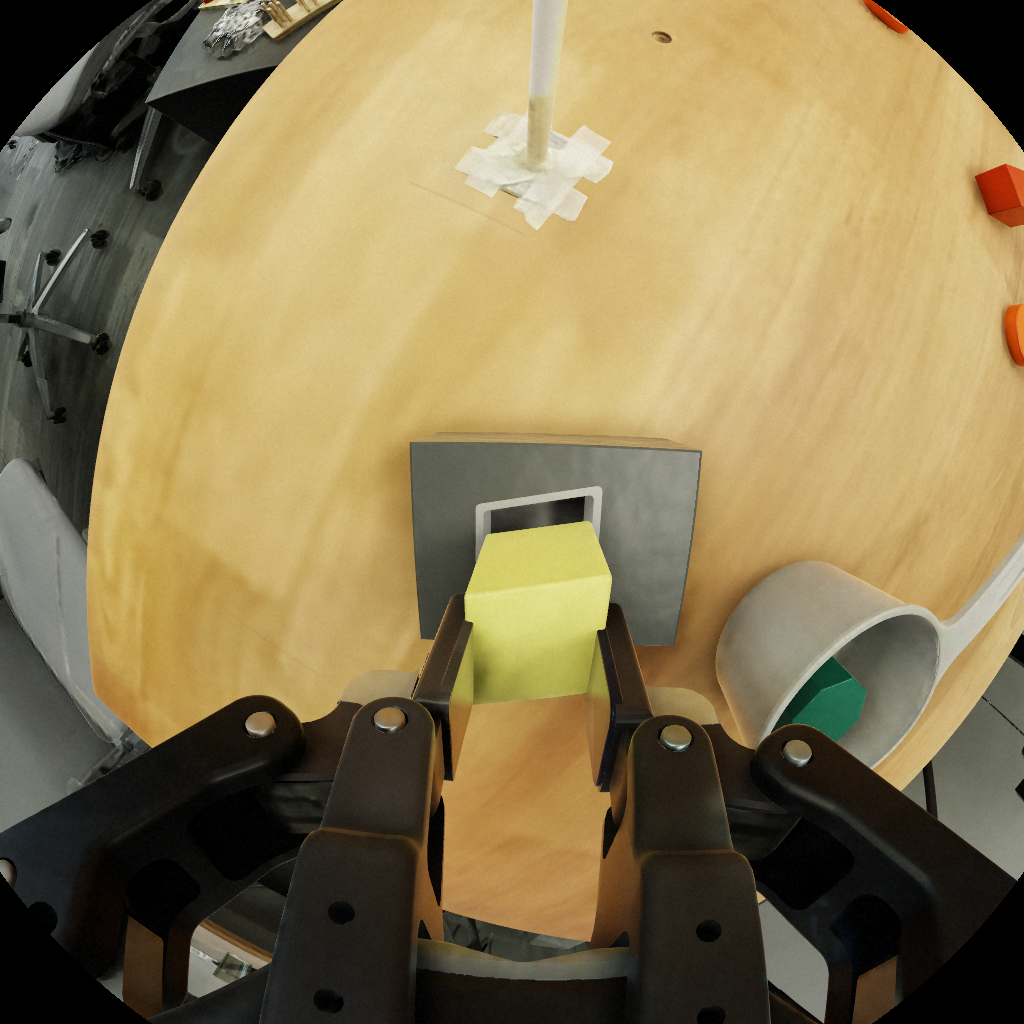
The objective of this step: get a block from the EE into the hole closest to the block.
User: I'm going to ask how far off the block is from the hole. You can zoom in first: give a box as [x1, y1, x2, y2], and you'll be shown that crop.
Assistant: [410, 420, 640, 650]
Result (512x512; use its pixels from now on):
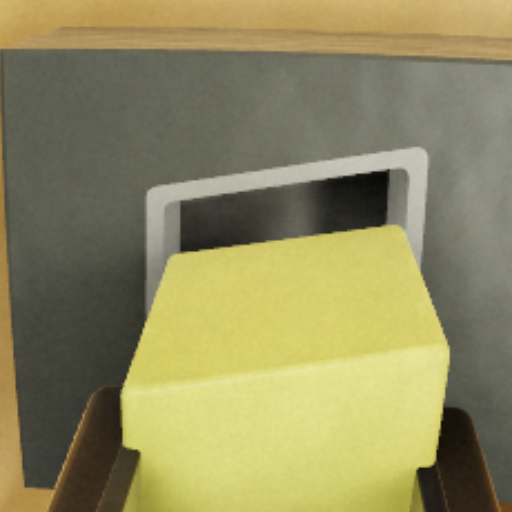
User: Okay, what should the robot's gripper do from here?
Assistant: Swing the block's tail end 2.8° to the near side, pivoting on its leading end. Shift the block 4.1 mm to the near side. Then push it straight in.
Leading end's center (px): [282, 345]
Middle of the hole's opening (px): [281, 302]
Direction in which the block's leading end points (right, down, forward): [0.06, -0.30, 0.95]
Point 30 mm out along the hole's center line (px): [280, 413]
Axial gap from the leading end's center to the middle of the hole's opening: 3.9 mm
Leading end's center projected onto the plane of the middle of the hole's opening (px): [282, 333]
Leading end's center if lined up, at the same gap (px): [281, 314]
